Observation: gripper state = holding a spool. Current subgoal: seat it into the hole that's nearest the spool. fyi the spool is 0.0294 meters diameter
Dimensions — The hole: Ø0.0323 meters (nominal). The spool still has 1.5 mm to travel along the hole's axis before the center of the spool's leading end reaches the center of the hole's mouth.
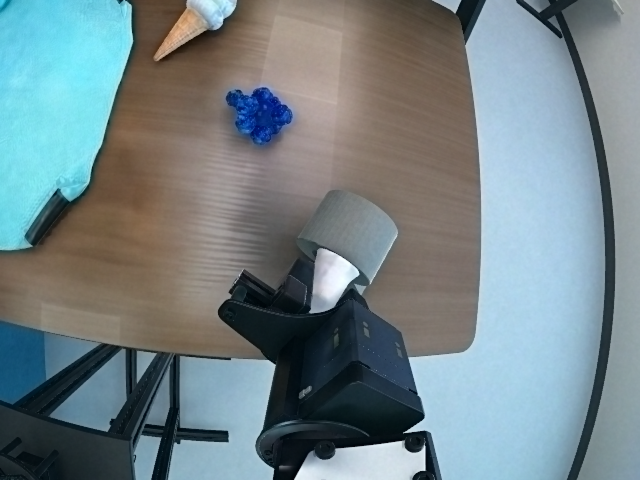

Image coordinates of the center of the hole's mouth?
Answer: (332, 263)
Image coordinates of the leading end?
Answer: (338, 261)
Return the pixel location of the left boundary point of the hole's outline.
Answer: (311, 251)
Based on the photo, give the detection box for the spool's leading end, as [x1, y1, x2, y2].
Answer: [318, 247, 359, 274]
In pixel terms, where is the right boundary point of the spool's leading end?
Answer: (359, 274)
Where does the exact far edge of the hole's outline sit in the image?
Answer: (329, 267)
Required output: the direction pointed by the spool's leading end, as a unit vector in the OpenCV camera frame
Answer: [0.53, -0.82, 0.24]
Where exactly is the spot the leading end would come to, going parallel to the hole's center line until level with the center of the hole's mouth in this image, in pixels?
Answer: (340, 259)
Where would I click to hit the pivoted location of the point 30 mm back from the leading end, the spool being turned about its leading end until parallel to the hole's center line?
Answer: (313, 303)
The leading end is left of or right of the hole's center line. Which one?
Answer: right
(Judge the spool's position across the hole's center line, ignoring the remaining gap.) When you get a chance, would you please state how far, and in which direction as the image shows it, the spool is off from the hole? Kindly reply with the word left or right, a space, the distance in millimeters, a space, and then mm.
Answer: right 2.9 mm
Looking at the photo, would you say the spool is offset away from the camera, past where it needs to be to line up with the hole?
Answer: No
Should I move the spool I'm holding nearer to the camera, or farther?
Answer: I should move it farther.
